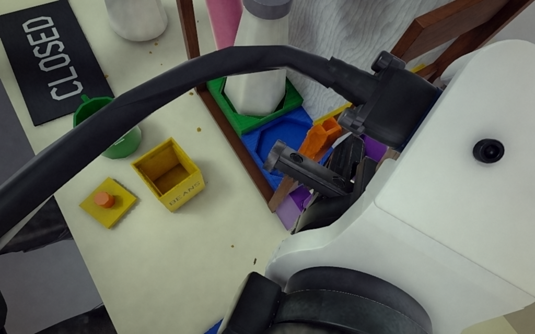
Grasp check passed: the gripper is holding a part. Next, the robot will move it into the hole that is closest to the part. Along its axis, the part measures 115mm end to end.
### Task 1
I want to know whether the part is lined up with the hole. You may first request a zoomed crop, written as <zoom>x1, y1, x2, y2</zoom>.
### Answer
<zoom>260, 180, 360, 280</zoom>
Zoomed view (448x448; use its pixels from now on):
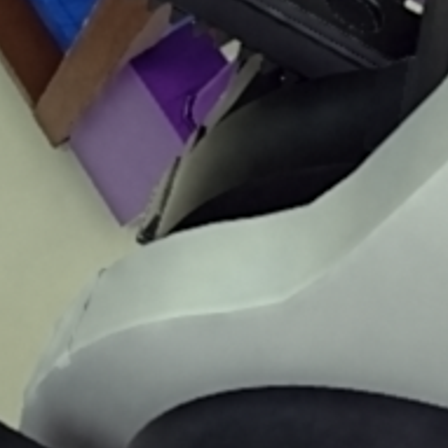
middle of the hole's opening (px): [213, 111]
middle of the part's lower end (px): [208, 116]
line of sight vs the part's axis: 29.4 degrees
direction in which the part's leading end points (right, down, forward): [-0.23, 0.46, 0.86]
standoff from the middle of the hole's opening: 4.8 mm
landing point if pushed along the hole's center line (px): [202, 121]
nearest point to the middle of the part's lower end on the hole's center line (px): [219, 107]
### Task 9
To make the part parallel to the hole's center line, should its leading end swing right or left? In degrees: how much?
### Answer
Hard to tell from this view: somewhere between 26.0 degrees left and 14.0 degrees right. I'd look again from closer, or from another side.
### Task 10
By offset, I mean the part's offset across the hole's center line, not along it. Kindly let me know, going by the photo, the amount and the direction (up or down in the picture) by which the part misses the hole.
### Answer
Down, 2.2 mm
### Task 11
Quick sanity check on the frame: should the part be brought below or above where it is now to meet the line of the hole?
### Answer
Above
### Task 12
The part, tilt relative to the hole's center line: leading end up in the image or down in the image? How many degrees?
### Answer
Can't tell exactly from this view: somewhere between 3.0 degrees up and 37.0 degrees down. I'd look again from closer, or from another side.
